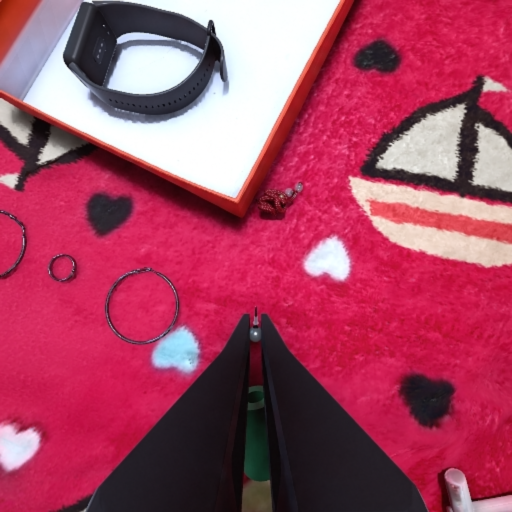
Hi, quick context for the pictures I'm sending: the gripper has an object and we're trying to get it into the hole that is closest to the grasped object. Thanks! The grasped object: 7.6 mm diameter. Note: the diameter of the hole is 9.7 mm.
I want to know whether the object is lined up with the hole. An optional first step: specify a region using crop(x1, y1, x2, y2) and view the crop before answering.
crop(180, 270, 340, 430)
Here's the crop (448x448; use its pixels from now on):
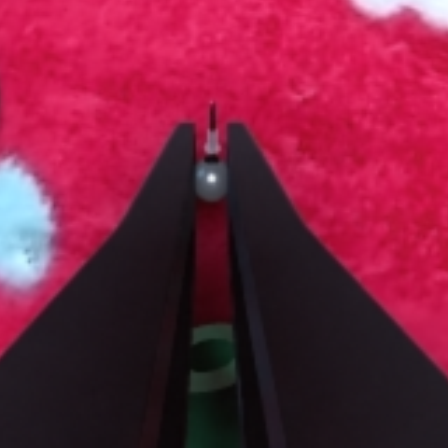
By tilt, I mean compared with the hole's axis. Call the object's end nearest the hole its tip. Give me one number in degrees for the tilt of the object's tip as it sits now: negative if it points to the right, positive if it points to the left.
+8°
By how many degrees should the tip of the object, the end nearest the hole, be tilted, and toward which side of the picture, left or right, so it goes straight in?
8° to the right
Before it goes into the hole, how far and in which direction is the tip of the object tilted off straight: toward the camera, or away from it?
14° away from the camera
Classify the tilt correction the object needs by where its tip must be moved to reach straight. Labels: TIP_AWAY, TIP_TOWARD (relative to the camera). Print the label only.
TIP_TOWARD
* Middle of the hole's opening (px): [209, 354]
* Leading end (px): [211, 198]
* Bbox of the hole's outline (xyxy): [181, 338, 237, 372]
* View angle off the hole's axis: 61 deg
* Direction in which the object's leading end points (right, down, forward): [-0.02, 0.99, 0.15]
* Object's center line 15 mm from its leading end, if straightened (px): [199, 114]
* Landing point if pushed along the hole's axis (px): [232, 349]
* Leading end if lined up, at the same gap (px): [188, 203]
